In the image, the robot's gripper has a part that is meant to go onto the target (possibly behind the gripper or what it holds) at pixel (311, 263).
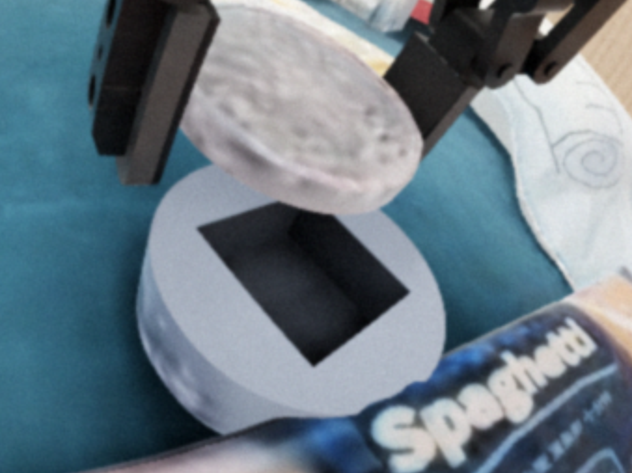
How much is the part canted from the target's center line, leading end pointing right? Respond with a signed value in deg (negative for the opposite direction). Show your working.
Leading end at (292, 103)
10 mm back along its center line: (314, 68)
If it were straight, that would be at (311, 65)
The difference has a component of 5.0 px right
At about 4.75 px/mm, that's 5.0 / 4.75 = 1.1 mm
Its top leans asin(1.1 / 10) = 6° that way, so its leading end points left
Answer: -6

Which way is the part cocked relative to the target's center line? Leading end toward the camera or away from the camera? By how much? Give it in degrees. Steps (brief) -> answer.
If it were straight, the part would be seen about 65° from end-on
It's seen about 60° from end-on
Its top leans 65 - 60 = 5° toward the camera, so its leading end points away from the camera
Answer: Away, 5°

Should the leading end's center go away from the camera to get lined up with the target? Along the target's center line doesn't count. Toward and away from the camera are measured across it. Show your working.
Leading end at (292, 103), target at (311, 263)
Gap along the axis ≈ 12.9 mm
Pushed straight on, it lands at (271, 149)
Its miss has a component of 82.2 px away from the camera
Scale that way ≈ 2.85 px/mm
Offset = 82.2 / 2.85 = 28.8 mm
Answer: No

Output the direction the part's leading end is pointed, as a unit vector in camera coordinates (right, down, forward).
[-0.52, 0.61, 0.60]

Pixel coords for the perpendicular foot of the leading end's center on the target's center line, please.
(342, 214)
